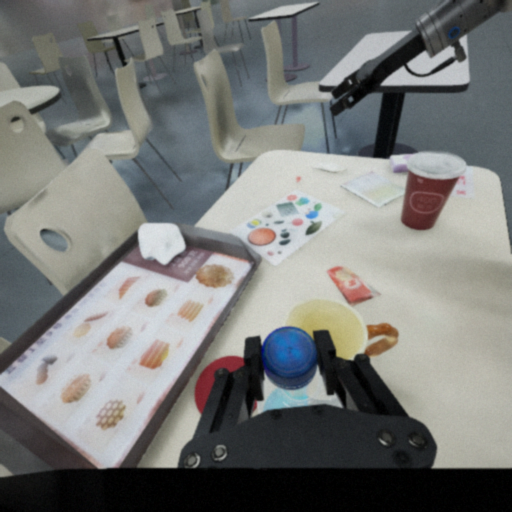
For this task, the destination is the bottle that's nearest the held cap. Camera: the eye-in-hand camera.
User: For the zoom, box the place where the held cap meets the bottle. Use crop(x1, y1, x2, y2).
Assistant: crop(240, 310, 360, 430)
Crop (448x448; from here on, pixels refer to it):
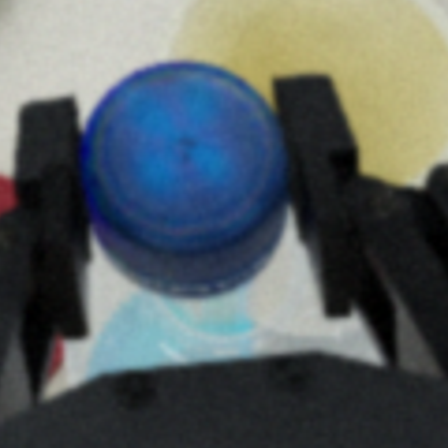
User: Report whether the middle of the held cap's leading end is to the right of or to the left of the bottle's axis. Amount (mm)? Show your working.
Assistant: Lower end at (186, 199), bottle at (218, 222)
Gap along the axis ≈ 23.2 mm
Pushed straight on, it lands at (191, 262)
Its miss has a component of 28.6 px left
Scale that way ≈ 5.77 px/mm
Offset = 28.6 / 5.77 = 5.0 mm
Answer: 5.0 mm left
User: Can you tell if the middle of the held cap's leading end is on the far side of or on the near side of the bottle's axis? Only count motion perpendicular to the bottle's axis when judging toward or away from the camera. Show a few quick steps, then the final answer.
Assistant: Lower end at (186, 199), bottle at (218, 222)
Gap along the axis ≈ 23.2 mm
Pushed straight on, it lands at (191, 262)
Its miss has a component of 39.6 px to the near side
Scale that way ≈ 5.63 px/mm
Offset = 39.6 / 5.63 = 7.0 mm
Answer: near side
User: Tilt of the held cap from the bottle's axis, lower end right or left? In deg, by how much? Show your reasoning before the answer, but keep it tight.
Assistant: Lower end at (186, 199)
10 mm back along its center line: (184, 169)
If it were straight, that would be at (184, 168)
The difference has a component of 0.3 px left
At about 6.62 px/mm, that's 0.3 / 6.62 = 0.0 mm
Its top leans asin(0.0 / 10) = 0° that way
Answer: 0°
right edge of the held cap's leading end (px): (287, 197)
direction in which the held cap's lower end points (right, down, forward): [0.12, 0.71, 0.70]
